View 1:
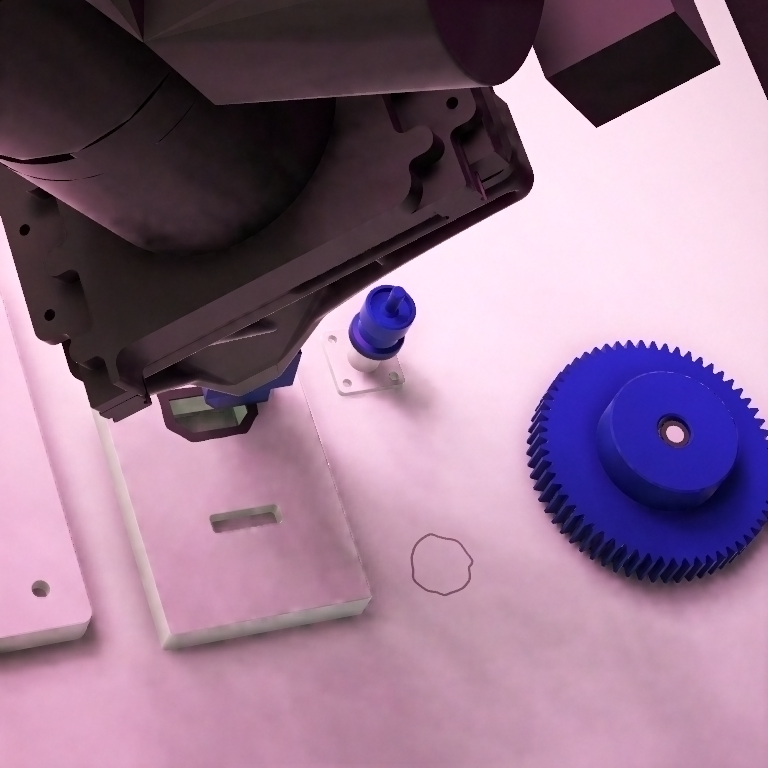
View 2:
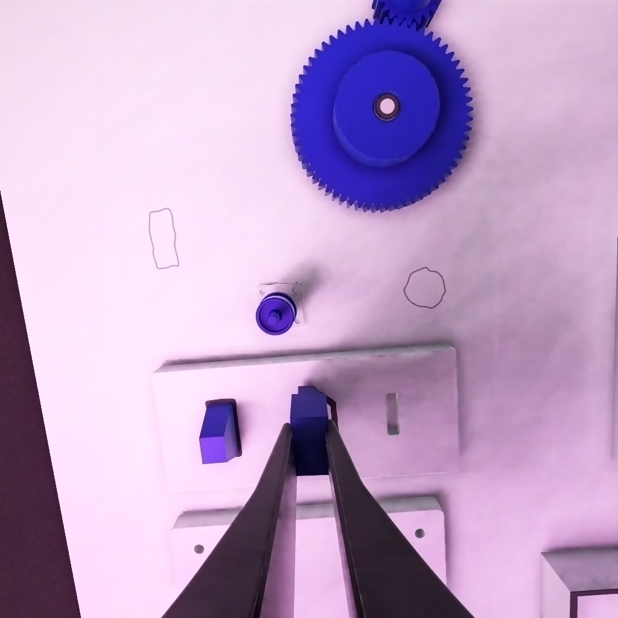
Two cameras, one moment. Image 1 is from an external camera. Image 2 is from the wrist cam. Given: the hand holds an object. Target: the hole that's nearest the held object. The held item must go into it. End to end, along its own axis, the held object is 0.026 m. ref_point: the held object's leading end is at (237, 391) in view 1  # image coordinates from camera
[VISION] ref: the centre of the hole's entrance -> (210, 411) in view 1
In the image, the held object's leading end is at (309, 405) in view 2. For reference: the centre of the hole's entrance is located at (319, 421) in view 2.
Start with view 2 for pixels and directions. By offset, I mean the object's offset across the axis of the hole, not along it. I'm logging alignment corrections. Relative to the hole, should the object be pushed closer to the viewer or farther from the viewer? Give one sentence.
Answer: It should be pushed farther from the viewer.
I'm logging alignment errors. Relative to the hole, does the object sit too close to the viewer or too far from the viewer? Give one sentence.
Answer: It sits too close to the viewer.
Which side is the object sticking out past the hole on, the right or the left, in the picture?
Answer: left
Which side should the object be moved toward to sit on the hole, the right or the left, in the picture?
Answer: right
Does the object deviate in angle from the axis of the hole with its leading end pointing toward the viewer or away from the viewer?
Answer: Toward
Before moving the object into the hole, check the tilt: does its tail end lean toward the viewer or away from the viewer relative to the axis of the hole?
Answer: Away
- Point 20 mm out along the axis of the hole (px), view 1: (229, 370)
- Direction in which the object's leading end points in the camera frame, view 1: [-0.16, 0.46, 0.87]
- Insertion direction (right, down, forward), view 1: [-0.27, 0.48, 0.83]
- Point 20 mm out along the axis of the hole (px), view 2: (320, 446)
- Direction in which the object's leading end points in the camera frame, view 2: [-0.01, -0.26, 0.97]
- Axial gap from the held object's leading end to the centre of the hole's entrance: 2.1 mm
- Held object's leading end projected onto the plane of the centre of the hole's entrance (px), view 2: (309, 403)
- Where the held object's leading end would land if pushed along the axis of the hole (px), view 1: (235, 395)
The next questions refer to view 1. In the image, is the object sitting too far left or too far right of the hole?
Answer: Right
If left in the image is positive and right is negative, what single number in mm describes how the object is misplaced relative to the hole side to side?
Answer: -3.8 mm
